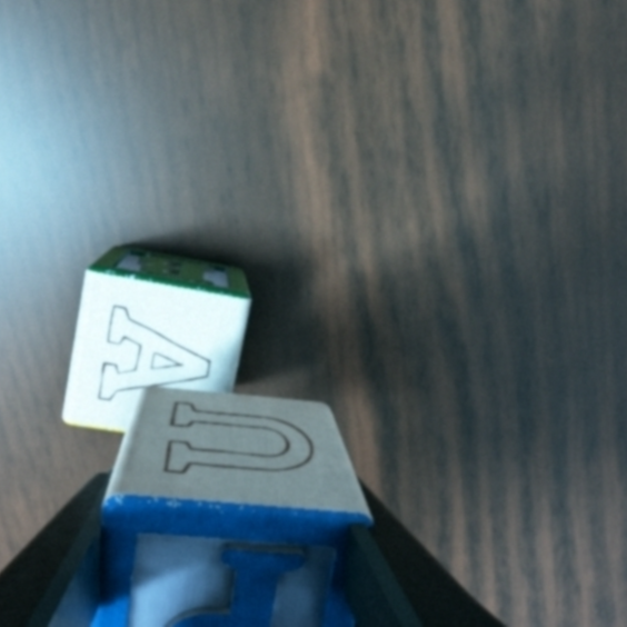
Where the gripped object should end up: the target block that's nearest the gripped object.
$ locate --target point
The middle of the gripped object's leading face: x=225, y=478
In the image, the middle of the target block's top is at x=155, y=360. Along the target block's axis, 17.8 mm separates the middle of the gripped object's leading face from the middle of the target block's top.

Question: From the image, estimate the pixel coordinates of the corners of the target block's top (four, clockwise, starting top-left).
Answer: x=85, y=265, x=251, y=295, x=220, y=449, x=60, y=425

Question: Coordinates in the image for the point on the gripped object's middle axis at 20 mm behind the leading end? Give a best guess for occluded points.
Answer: x=225, y=562

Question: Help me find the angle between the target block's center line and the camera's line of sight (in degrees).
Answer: 19

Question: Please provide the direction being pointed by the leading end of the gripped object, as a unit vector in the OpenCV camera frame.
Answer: [-0.08, -0.23, 0.97]

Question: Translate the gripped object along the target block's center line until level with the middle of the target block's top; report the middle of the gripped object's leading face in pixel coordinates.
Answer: x=223, y=431

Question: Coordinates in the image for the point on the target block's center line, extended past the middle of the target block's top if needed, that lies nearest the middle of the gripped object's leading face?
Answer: x=145, y=396

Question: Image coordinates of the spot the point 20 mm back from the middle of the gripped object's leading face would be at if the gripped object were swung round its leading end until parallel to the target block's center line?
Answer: x=228, y=555

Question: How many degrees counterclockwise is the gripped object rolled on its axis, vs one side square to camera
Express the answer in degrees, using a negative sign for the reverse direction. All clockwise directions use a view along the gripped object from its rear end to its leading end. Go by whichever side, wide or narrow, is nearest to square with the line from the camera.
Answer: -8

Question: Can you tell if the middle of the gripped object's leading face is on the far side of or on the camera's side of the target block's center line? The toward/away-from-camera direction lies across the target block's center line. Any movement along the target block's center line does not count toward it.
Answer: far side

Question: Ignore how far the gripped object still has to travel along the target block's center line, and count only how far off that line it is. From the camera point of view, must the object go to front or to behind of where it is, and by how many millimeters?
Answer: To front, 12.9 mm

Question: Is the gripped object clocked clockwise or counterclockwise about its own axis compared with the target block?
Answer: counterclockwise

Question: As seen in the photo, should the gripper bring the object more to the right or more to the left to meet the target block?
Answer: It should bring it more to the left.

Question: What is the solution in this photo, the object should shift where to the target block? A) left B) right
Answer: A

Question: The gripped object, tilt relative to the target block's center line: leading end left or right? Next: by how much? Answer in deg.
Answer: 1 deg right

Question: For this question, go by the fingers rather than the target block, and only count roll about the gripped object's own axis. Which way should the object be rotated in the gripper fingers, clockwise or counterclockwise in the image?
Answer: Counterclockwise

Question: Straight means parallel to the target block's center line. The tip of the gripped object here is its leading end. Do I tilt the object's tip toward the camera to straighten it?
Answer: No.

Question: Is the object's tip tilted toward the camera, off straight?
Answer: Yes.

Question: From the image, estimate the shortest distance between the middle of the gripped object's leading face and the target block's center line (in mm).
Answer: 18.9
